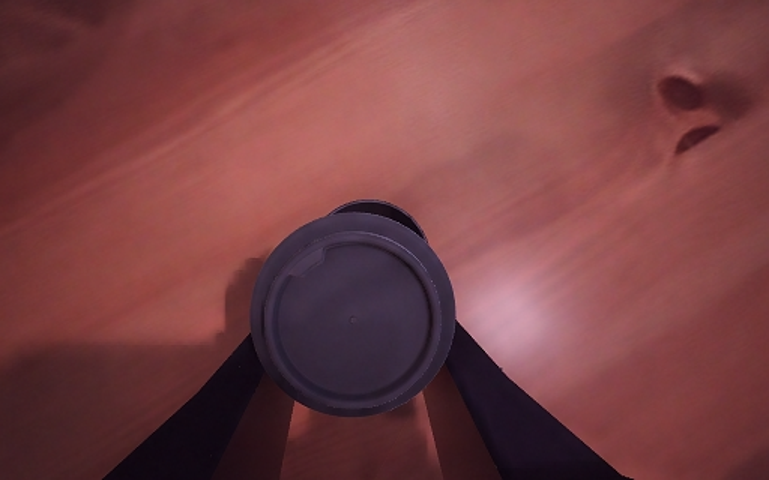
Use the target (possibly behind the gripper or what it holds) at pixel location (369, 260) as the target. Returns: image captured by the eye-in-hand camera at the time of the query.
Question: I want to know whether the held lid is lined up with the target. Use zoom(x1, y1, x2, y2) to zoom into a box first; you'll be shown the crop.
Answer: zoom(140, 60, 560, 480)
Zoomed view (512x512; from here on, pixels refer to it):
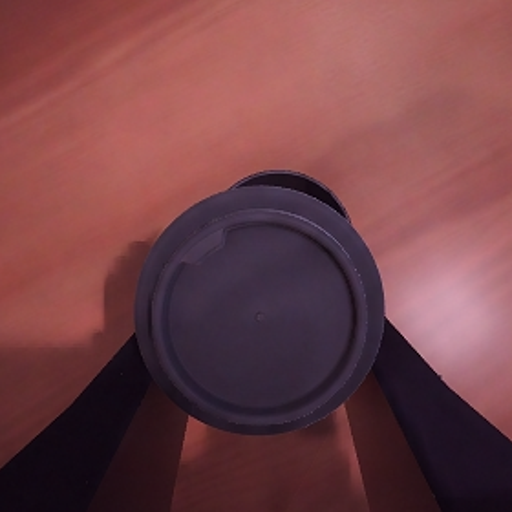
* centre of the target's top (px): (279, 244)
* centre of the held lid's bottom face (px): (261, 308)
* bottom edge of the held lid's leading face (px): (260, 429)
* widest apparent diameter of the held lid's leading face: 246 px
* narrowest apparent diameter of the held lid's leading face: 242 px
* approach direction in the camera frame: [-0.05, 0.15, 0.99]
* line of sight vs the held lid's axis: 11°
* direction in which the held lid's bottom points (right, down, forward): [-0.05, -0.04, 1.00]
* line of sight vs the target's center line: 6°

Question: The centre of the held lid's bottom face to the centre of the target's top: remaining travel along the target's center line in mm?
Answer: Unclear when looking along the axis: about 22 to 35 mm. A look from the side would help.
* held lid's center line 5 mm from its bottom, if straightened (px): (260, 308)
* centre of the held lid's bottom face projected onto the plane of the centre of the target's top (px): (263, 308)

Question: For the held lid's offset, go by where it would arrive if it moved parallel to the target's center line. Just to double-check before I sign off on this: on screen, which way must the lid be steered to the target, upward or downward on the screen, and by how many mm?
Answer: Upward, 12.8 mm

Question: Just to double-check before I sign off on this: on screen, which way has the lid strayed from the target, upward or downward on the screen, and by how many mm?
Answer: Downward, 12.8 mm

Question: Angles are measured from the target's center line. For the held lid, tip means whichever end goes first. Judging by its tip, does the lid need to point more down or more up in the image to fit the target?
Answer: down

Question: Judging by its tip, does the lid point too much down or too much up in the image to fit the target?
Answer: up

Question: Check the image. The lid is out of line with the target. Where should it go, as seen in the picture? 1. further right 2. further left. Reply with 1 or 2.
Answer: 1

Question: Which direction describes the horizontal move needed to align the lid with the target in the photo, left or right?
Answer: Right

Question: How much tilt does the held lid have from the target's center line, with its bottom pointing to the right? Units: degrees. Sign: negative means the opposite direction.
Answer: 0
